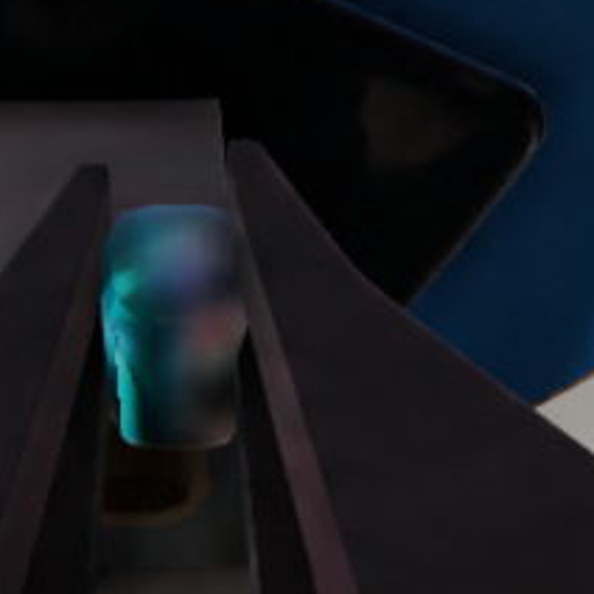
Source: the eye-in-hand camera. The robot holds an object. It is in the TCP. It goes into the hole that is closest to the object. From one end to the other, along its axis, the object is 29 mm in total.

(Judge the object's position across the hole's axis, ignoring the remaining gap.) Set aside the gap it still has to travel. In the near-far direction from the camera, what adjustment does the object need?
Move it nearer the camera.
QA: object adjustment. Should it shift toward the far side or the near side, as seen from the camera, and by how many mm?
Near side, 4.8 mm
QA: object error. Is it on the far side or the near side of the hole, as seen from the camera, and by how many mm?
Far side, 4.8 mm
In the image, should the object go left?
Yes
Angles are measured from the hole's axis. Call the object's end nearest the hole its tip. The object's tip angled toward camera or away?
away
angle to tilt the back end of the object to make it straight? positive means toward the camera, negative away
-4.4°
